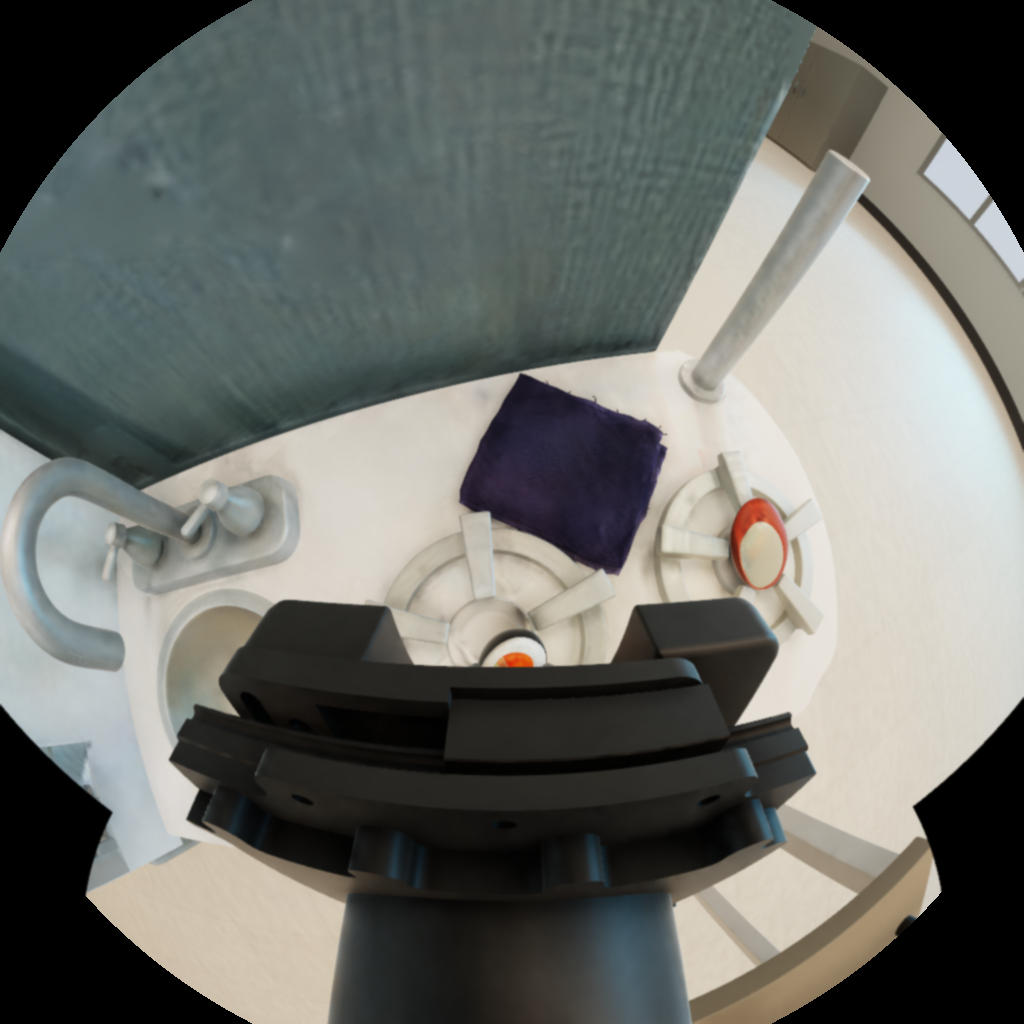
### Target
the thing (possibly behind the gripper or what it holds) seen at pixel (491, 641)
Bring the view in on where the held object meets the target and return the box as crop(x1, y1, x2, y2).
crop(440, 560, 630, 750)
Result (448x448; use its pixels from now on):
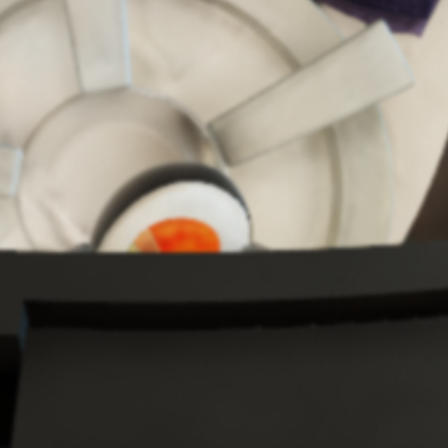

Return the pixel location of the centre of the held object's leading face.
(165, 240)

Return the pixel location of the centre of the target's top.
(121, 192)

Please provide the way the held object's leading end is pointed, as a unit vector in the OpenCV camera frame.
[-0.09, 0.16, 0.98]

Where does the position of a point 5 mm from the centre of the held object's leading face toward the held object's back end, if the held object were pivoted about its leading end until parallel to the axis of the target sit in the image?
(166, 242)

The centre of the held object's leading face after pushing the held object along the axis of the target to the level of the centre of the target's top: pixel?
(162, 230)

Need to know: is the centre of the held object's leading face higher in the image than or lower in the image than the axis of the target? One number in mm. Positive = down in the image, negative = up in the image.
9

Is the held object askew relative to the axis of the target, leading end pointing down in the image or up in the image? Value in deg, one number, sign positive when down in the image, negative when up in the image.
-8

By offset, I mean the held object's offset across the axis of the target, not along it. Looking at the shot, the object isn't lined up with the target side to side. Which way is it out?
Right

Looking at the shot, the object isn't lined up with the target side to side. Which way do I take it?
Left
